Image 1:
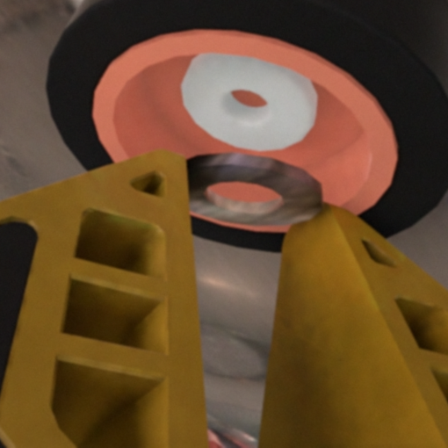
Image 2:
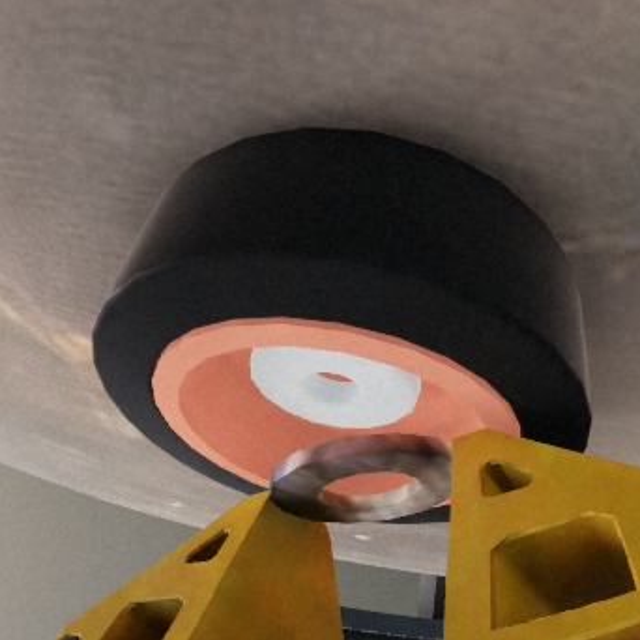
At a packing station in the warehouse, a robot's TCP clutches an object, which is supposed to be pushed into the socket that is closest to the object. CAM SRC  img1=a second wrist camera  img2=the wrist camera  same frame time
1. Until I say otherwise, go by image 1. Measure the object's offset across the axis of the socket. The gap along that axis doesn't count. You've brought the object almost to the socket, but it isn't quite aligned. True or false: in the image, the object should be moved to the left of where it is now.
True
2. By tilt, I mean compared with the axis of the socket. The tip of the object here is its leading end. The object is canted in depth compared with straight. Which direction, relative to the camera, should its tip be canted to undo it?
Away from the camera
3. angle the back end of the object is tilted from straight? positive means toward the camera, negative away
-10°
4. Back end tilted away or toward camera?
away
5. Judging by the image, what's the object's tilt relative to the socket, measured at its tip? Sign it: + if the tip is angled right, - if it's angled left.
-9°
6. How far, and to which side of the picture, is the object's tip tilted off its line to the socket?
9° to the left
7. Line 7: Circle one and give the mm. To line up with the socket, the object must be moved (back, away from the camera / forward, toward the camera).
Forward, toward the camera, 4.3 mm
